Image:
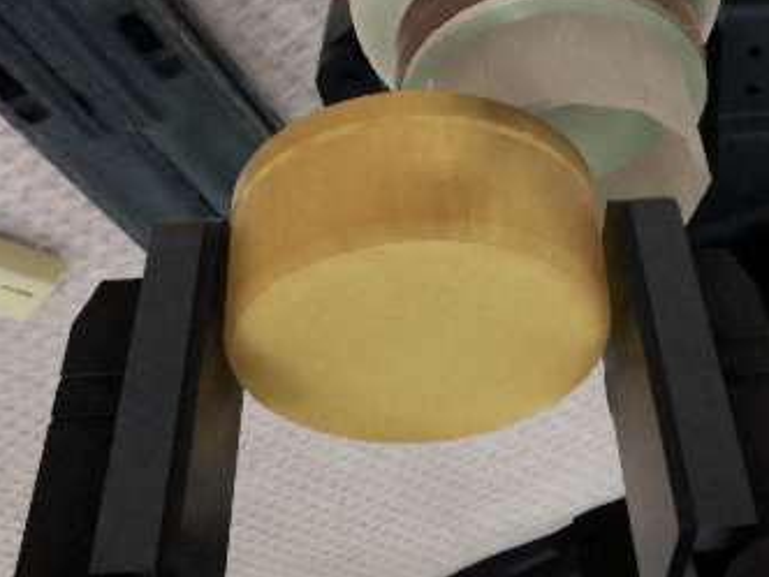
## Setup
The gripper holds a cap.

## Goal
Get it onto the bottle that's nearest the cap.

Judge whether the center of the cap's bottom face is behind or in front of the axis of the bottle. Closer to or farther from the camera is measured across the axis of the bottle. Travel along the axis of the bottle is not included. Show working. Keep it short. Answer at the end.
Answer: Leading end at (416, 212), bottle at (567, 192)
Gap along the axis ≈ 4.4 mm
Pushed straight on, it lands at (415, 181)
Its miss has a component of 27.1 px toward the viewer
Scale that way ≈ 5.43 px/mm
Offset = 27.1 / 5.43 = 5.0 mm
So: in front
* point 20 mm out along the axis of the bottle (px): (591, 341)
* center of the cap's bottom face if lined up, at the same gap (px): (572, 222)
